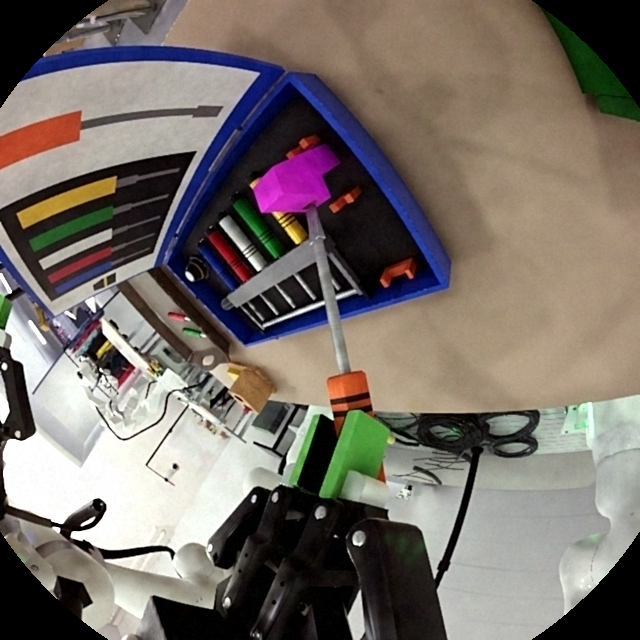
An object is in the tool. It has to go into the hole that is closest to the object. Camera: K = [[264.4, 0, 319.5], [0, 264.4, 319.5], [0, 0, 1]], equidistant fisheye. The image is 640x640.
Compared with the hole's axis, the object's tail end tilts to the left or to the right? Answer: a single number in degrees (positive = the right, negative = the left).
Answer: -7
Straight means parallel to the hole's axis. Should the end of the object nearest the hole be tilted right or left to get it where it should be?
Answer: left
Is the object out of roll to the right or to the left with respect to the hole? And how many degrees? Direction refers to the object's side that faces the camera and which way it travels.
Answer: Hard to tell from this view: somewhere between 12 degrees left and 20 degrees right. I'd look again from closer, or from another side.
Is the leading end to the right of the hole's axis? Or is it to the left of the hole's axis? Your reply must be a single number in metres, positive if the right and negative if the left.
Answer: 0.000
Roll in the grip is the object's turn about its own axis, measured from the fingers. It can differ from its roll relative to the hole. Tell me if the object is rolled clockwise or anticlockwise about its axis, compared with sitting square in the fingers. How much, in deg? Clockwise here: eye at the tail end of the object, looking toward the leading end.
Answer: Can't tell exactly from this view: somewhere between 12 degrees clockwise and 20 degrees anticlockwise. I'd look again from closer, or from another side.
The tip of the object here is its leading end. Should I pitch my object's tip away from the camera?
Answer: No.
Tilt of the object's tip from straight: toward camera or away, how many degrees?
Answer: Away, 20°
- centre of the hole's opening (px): (310, 205)
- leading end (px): (310, 207)
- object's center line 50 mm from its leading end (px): (325, 279)
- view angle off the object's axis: 50 degrees
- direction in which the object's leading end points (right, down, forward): [-0.18, -0.94, 0.28]
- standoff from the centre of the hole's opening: 0.002 m
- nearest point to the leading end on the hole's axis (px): (310, 207)
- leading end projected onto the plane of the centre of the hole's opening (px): (309, 205)
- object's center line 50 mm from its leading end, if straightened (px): (339, 282)
